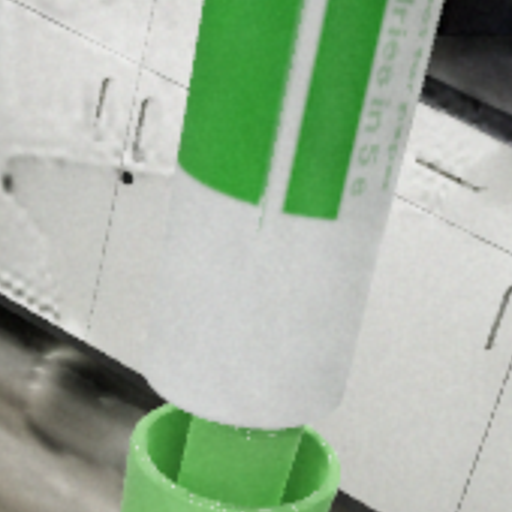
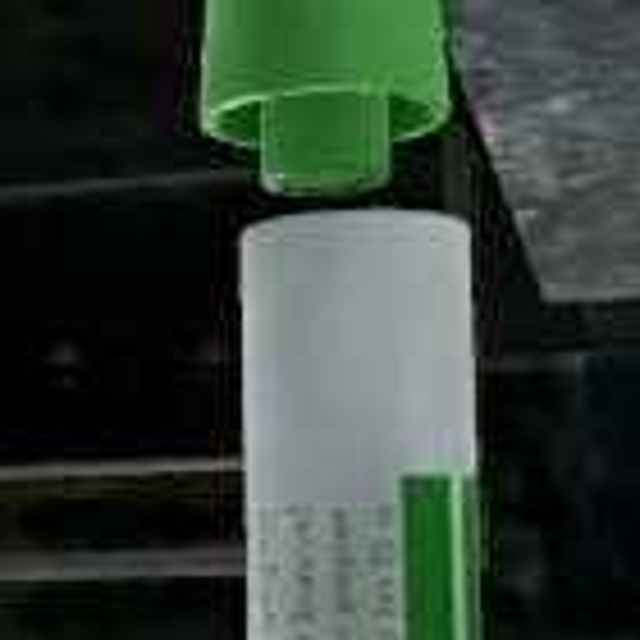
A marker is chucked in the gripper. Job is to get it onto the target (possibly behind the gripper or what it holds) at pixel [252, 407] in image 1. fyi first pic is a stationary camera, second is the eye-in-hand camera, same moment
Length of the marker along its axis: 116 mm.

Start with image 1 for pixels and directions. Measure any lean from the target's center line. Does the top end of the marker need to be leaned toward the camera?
Yes

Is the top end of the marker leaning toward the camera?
No

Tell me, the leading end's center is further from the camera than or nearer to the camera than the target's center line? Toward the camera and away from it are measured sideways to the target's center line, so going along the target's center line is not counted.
Nearer

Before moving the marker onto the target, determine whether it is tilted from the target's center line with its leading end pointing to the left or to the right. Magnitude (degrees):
3° right

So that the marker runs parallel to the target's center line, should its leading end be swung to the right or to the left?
Left

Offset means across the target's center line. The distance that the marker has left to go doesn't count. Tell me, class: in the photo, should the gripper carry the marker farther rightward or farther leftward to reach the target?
It should carry it farther rightward.

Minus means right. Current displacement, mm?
1.2 mm
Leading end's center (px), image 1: [245, 382]
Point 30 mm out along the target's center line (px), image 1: [339, 96]
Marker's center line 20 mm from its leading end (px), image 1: [290, 168]
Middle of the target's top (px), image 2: [325, 183]
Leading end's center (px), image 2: [353, 225]
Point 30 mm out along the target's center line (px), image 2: [334, 583]
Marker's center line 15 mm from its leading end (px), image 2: [358, 426]
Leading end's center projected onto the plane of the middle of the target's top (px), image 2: [352, 182]
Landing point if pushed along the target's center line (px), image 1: [236, 414]
